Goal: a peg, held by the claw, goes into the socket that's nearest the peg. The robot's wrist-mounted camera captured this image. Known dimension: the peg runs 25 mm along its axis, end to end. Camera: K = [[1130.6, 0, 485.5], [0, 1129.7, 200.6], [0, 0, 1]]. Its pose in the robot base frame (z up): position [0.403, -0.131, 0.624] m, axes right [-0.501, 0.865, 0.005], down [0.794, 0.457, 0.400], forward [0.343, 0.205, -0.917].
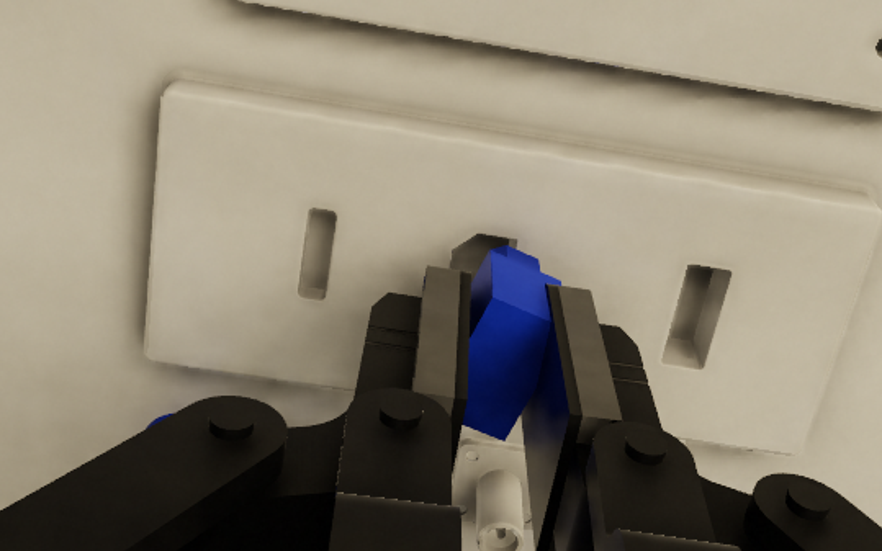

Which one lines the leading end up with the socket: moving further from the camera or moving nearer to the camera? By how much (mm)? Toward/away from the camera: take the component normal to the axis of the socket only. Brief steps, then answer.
Leading end at (494, 290), socket at (476, 285)
Gap along the axis ≈ 1.0 mm
Pushed straight in, it lands at (494, 287)
Its miss has a component of 2.6 px further from the camera
Scale that way ≈ 5.33 px/mm
Offset = 2.6 / 5.33 = 0.5 mm
=> Nearer, 0.5 mm
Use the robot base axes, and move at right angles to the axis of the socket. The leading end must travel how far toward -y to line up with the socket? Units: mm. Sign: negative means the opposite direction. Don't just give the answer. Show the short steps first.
Move to the right ≈ -2.9 mm, along [-0.51, 0.86, 0.00]
Move further from the camera ≈ -0.5 mm, along [0.86, 0.51, 0.00]
y: -2.9 × 0.86 + -0.5 × 0.51 = -2.7 mm
=> 2.7
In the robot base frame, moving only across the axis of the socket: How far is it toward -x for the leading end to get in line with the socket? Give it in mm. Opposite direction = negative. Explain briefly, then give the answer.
Move to the right ≈ -2.9 mm, along [-0.51, 0.86, 0.00]
Move further from the camera ≈ -0.5 mm, along [0.86, 0.51, 0.00]
x: -2.9 × -0.51 + -0.5 × 0.86 = 1.0 mm
=> -1.0
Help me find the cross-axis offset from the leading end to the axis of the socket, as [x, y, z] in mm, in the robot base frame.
[1.1, -2.8, 0.0]
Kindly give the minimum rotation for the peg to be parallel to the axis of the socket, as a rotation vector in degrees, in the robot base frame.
[0, 1, 0]
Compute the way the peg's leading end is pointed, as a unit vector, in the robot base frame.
[0.02, 0.00, -1.00]
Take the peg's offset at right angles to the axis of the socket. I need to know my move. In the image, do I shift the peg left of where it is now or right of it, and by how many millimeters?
Left of it, 2.9 mm
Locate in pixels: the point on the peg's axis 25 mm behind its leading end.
(498, 369)
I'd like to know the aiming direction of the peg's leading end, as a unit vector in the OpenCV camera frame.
[-0.02, -0.39, 0.92]
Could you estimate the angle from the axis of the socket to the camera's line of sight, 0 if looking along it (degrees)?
28 degrees
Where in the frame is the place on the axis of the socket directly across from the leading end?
(476, 288)
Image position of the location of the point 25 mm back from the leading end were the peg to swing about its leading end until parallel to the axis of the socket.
(496, 371)
